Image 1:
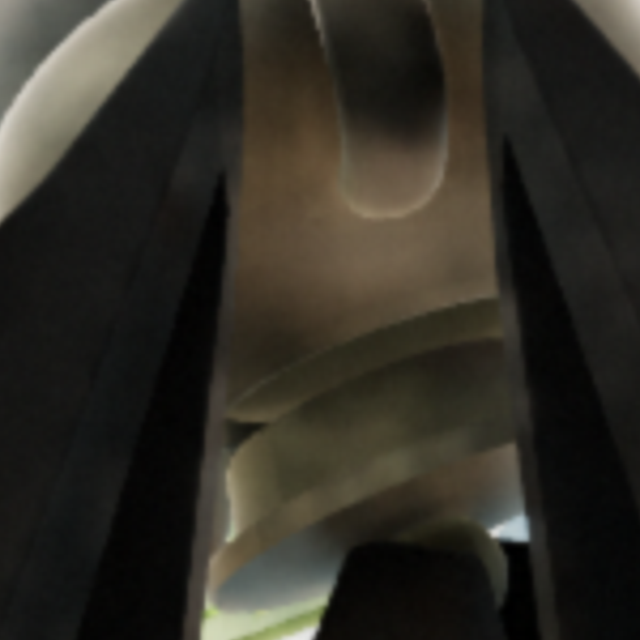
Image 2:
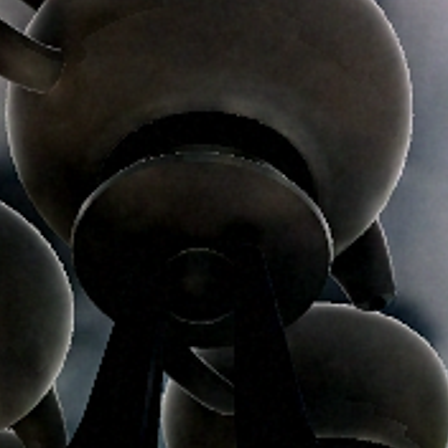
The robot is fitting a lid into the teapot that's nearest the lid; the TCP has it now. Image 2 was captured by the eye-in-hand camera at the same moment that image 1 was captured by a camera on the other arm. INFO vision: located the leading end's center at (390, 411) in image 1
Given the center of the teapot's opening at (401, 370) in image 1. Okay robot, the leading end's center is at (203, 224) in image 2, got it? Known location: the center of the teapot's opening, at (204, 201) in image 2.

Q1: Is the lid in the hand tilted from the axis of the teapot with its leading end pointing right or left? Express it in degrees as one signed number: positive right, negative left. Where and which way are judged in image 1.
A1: -1
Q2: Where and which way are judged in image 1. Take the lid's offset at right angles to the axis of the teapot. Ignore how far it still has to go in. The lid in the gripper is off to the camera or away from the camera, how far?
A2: Away from the camera, 1.4 mm.
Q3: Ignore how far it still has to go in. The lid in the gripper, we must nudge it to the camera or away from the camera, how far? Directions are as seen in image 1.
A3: To the camera, 1.4 mm.
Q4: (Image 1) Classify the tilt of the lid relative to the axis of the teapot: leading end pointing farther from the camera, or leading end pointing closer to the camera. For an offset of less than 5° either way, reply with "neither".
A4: neither
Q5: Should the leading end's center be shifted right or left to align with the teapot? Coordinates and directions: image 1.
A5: Right
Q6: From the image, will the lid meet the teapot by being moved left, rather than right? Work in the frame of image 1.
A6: No
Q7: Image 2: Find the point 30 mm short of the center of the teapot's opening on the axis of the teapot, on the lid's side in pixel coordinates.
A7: (199, 328)
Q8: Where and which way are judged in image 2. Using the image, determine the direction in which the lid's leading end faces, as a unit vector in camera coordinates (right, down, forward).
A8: [0.03, -0.55, 0.84]
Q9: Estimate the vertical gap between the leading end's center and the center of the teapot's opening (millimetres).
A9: 3.0
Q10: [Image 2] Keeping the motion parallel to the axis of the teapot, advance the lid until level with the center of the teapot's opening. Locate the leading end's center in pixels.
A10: (203, 213)
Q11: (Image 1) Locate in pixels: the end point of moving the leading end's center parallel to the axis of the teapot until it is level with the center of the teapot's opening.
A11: (382, 381)
